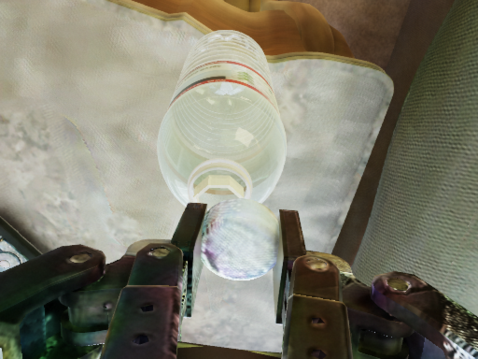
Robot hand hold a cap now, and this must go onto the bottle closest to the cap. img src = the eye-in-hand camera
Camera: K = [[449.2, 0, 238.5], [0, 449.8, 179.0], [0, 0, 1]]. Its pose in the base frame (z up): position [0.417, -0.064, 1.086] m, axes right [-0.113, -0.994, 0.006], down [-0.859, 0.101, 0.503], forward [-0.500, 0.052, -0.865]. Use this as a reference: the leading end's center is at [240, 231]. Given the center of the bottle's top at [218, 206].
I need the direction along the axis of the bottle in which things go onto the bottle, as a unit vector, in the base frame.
[0.00, 0.00, -1.00]

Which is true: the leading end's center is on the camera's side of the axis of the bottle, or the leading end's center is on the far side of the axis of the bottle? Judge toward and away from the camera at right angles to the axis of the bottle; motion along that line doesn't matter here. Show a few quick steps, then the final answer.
Leading end at [240, 231], bottle at [218, 206]
Gap along the axis ≈ 29.4 mm
Pushed straight on, it lands at [239, 185]
Its miss has a component of 21.0 px towards the camera
Scale that way ≈ 2.13 px/mm
Offset = 21.0 / 2.13 = 9.9 mm
=> camera's side

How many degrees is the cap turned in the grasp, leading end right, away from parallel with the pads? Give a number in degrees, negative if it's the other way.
0

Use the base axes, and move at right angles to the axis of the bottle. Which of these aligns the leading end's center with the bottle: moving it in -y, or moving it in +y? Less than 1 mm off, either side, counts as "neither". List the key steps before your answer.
Move right ≈ -8.2 mm, along [-0.14, -0.99, 0.00]
Move away from the camera ≈ 9.9 mm, along [-0.99, 0.14, 0.00]
y: -8.2 × -0.99 + 9.9 × 0.14 = 9.5 mm
=> +y

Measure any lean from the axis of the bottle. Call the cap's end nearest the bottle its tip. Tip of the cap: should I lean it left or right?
Left.

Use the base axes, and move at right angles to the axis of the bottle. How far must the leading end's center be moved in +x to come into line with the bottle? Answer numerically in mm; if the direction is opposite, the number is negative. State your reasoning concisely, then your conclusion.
Move right ≈ -8.2 mm, along [-0.14, -0.99, 0.00]
Move away from the camera ≈ 9.9 mm, along [-0.99, 0.14, 0.00]
x: -8.2 × -0.14 + 9.9 × -0.99 = -8.7 mm
=> -8.7

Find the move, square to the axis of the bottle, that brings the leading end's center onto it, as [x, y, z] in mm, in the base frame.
[-8.6, 9.5, 0.0]

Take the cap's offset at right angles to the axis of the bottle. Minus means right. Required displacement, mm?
8.2 mm

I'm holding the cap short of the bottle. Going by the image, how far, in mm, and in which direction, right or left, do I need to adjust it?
8.2 mm, left
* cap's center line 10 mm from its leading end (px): [238, 250]
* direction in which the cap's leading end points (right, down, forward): [0.06, -0.52, 0.85]
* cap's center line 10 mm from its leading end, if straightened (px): [240, 250]
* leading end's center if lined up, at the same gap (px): [215, 253]
